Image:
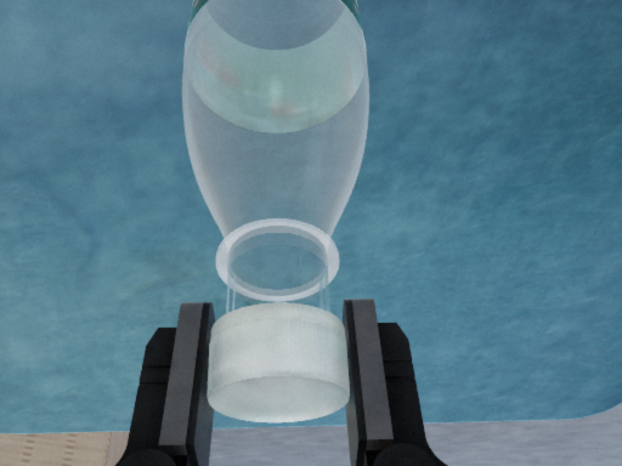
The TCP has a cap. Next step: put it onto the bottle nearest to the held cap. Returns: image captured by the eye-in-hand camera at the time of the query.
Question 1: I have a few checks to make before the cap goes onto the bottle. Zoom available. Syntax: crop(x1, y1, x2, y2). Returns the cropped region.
crop(160, 200, 400, 440)
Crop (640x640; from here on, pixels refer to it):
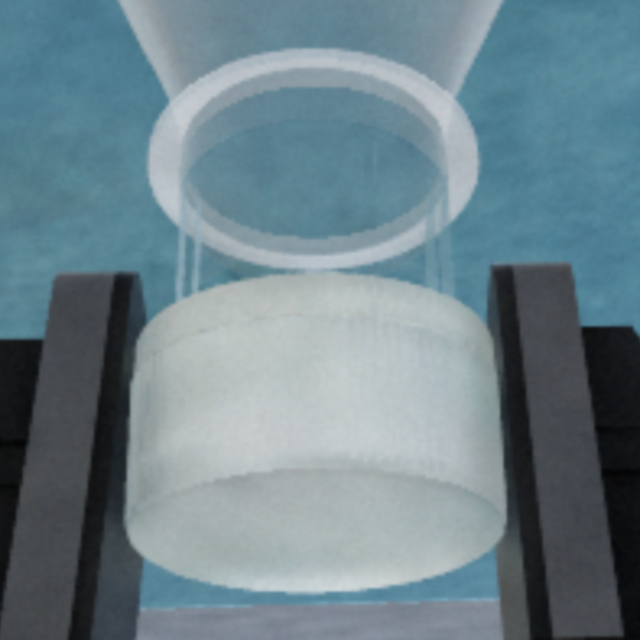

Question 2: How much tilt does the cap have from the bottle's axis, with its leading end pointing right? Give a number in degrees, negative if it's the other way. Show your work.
Leading end at (315, 350)
10 mm back along its center line: (316, 461)
If it were straight, that would be at (315, 451)
The difference has a component of 0.7 px right
At about 12.12 px/mm, that's 0.7 / 12.12 = 0.1 mm
Its tail end leans asin(0.1 / 10) = 1° that way, so its leading end points left
Final answer: -1

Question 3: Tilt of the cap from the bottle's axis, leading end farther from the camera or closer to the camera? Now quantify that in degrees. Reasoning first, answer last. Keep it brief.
Leading end at (315, 350)
10 mm back along its center line: (316, 461)
If it were straight, that would be at (315, 451)
The difference has a component of 11.2 px farther from the camera
At about 6.34 px/mm, that's 11.2 / 6.34 = 1.8 mm
Its tail end leans asin(1.8 / 10) = 10° that way, so its leading end points closer to the camera
Final answer: closer, 10 deg

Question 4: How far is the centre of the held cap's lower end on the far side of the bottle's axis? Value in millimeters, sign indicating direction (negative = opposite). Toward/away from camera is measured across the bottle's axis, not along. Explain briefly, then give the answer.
Leading end at (315, 350), bottle at (314, 320)
Gap along the axis ≈ 4.5 mm
Pushed straight on, it lands at (315, 308)
Its miss has a component of 11.9 px closer to the camera
Scale that way ≈ 6.61 px/mm
Offset = 11.9 / 6.61 = 1.8 mm
Final answer: -1.8
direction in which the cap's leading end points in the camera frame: [-0.03, -0.84, 0.53]
